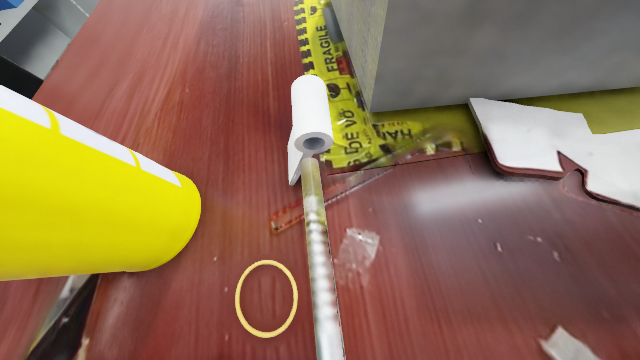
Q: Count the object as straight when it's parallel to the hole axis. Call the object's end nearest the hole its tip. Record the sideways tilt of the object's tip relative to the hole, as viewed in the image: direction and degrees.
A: Left, 1.9°
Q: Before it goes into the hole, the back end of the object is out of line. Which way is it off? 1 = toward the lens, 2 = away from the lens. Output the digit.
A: 1
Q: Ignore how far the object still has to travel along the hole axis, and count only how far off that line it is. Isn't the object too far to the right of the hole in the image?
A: No
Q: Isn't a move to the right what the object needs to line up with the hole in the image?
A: Yes
